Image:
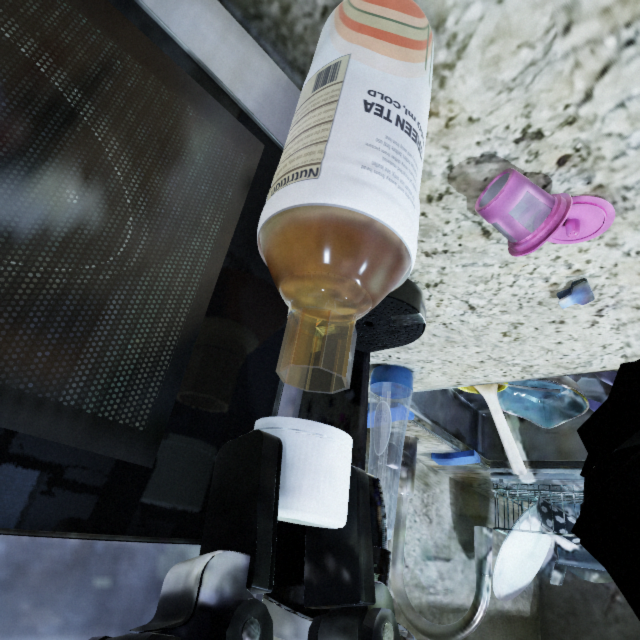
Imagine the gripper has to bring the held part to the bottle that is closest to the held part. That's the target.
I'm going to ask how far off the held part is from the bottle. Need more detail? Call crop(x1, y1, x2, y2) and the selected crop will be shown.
crop(170, 330, 450, 610)
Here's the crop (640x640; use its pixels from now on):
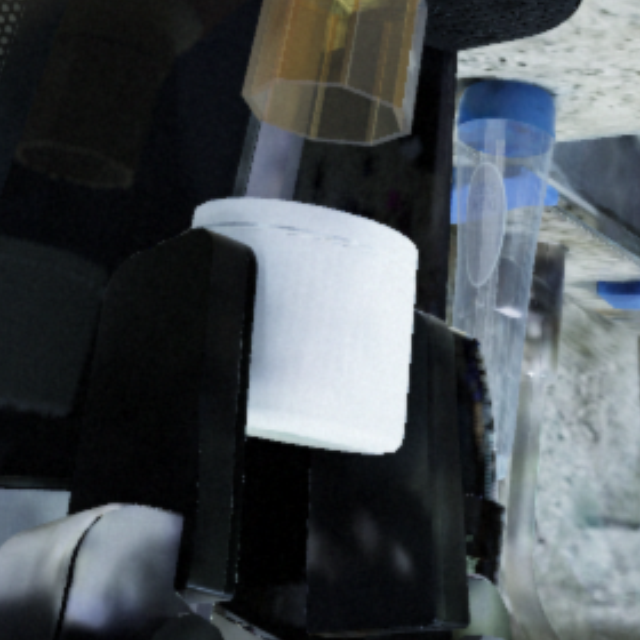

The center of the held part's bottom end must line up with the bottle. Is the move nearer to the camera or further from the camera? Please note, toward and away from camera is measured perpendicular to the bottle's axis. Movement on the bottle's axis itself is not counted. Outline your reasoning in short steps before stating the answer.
Leading end at (305, 233), bottle at (326, 114)
Gap along the axis ≈ 18.6 mm
Pushed straight on, it lands at (328, 108)
Its miss has a component of 6.5 px nearer to the camera
Scale that way ≈ 2.42 px/mm
Offset = 6.5 / 2.42 = 2.7 mm
Answer: Further

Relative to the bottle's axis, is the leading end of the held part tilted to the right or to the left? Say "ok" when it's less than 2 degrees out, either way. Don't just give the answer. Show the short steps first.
Leading end at (305, 233)
20 mm back along its center line: (276, 388)
If it were straight, that would be at (276, 389)
The difference has a component of 0.3 px to the left
At about 7.87 px/mm, that's 0.3 / 7.87 = 0.0 mm
Its back end leans asin(0.0 / 20) = 0° that way
Answer: ok
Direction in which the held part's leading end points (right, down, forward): [0.16, -0.86, 0.49]
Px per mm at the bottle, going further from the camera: 2.4
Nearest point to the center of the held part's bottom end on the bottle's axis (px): (303, 238)
